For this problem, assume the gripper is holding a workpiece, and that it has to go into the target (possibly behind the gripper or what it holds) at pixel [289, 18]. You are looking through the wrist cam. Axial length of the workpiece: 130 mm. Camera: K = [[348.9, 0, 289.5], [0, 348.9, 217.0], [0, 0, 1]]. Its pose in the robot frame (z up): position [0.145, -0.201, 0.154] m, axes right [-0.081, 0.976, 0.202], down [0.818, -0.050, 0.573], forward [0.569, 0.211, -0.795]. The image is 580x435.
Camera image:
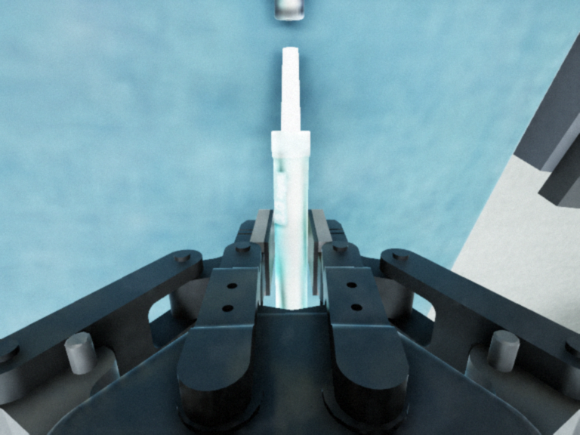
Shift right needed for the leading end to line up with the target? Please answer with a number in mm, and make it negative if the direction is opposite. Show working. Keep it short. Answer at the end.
Leading end at (290, 48), target at (289, 18)
Gap along the axis ≈ 9.8 mm
Pushed straight in, it lands at (290, 19)
Its miss has a component of 1.4 px right
Scale that way ≈ 2.7 px/mm
Offset = 1.4 / 2.7 = 0.5 mm
So: -0.5

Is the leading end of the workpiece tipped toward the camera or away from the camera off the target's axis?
Away

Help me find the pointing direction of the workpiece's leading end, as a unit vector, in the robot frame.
[-0.94, -0.01, -0.33]

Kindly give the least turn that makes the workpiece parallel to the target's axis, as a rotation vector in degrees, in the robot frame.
[-2, 19, 4]

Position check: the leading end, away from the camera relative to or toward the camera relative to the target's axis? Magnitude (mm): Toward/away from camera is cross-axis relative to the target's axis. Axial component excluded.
Can't tell exactly from this view: somewhere between 8.0 mm toward and 5.0 mm away. I'd look again from closer, or from another side.

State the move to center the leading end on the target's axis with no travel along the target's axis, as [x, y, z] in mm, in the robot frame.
[0.0, -0.1, -1.9]
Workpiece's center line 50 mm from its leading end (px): (290, 177)
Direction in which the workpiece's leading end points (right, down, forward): [0.00, -0.96, -0.27]
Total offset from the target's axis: 1.9 mm
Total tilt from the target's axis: 20°
